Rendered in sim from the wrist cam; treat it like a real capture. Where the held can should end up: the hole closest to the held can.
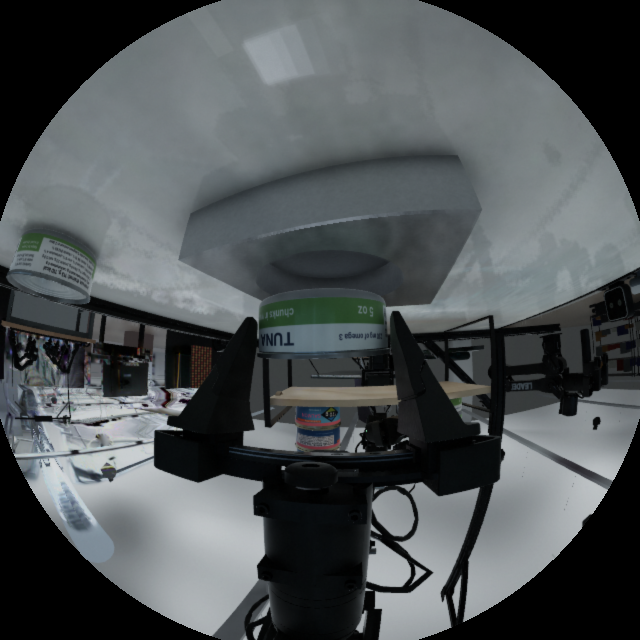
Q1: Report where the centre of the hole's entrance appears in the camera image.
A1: [329, 284]
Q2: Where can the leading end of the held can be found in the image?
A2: [322, 301]
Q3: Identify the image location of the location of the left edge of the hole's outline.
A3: [258, 286]
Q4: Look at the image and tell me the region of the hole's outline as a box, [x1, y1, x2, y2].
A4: [255, 250, 403, 303]
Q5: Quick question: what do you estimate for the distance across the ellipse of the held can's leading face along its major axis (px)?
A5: 122
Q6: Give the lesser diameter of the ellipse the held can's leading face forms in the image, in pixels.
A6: 24
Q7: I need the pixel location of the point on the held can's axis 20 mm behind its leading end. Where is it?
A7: [322, 331]
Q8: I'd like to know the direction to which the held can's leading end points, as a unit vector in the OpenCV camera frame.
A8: [-0.03, -0.99, 0.11]
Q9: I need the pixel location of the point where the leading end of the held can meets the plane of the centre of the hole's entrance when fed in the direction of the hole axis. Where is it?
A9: [321, 295]
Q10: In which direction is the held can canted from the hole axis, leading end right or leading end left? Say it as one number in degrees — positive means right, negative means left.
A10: -2
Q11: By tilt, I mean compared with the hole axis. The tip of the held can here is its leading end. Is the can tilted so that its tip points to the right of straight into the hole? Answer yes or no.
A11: no
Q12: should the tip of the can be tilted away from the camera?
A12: yes
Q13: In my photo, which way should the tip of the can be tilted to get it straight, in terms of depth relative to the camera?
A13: Away from the camera
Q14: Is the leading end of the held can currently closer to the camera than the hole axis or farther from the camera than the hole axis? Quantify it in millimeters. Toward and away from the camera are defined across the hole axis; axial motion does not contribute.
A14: 21.0 mm farther
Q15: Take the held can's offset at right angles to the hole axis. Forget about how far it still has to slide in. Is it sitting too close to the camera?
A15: No
